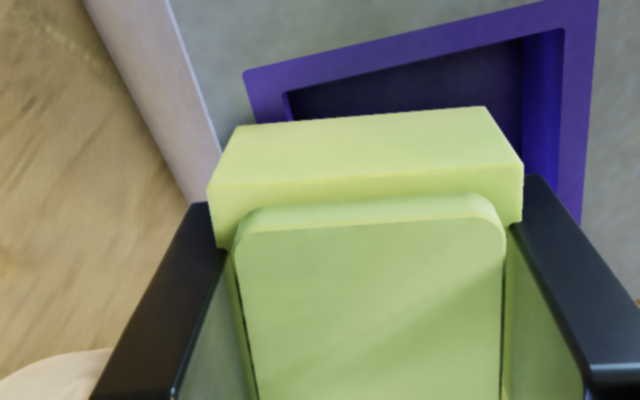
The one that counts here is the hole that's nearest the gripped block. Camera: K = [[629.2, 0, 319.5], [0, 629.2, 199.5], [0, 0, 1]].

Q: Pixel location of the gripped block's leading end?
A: [366, 226]

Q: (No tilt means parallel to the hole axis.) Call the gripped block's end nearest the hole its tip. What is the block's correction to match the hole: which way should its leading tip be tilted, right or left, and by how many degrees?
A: Left, 4.1 degrees

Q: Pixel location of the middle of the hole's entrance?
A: [433, 174]

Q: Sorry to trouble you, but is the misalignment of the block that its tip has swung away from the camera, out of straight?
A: Yes

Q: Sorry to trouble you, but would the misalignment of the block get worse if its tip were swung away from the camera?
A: Yes

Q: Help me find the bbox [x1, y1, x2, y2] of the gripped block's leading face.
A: [234, 104, 486, 327]

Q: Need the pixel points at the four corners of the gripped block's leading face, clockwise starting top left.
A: [234, 125], [486, 104], [483, 314], [267, 327]

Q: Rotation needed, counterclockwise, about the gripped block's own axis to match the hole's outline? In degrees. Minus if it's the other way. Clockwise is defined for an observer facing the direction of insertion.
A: +5.9

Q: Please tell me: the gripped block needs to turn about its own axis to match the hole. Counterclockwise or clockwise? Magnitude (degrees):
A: 5.9 degrees counterclockwise

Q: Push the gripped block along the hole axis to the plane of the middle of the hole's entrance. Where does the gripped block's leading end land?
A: [359, 200]

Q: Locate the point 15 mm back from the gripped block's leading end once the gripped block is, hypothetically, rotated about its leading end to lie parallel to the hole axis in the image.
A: [388, 307]

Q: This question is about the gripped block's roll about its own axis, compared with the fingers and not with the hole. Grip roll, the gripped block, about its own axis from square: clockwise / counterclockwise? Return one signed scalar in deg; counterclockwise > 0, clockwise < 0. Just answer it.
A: -0.7

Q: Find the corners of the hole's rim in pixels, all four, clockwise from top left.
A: [280, 92], [565, 26], [554, 239], [332, 288]

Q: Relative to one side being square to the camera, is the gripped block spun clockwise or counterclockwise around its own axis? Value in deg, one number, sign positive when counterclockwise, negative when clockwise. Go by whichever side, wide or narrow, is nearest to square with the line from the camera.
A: +0.9

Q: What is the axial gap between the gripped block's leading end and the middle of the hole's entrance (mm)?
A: 6

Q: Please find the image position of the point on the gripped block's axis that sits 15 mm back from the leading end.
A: [370, 287]
